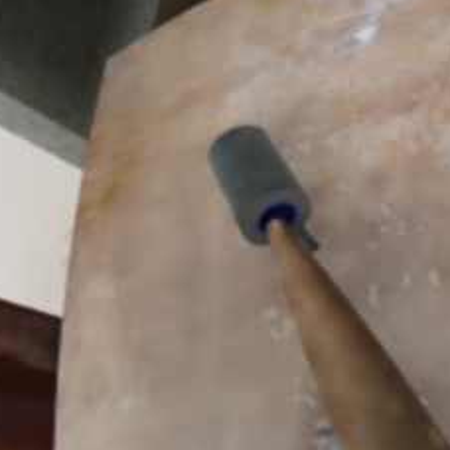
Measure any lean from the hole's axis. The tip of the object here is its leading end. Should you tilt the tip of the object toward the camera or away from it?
toward

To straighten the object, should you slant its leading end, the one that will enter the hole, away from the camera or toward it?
toward

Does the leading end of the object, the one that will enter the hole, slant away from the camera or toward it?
away

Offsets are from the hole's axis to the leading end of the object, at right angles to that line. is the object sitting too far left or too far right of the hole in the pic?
too far left

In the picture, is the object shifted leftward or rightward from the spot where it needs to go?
It's shifted leftward.

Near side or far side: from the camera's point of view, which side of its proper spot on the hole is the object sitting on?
Near side

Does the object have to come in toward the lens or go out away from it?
out

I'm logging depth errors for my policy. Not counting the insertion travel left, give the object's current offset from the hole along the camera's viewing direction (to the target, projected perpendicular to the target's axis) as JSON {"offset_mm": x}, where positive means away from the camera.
{"offset_mm": -2.3}
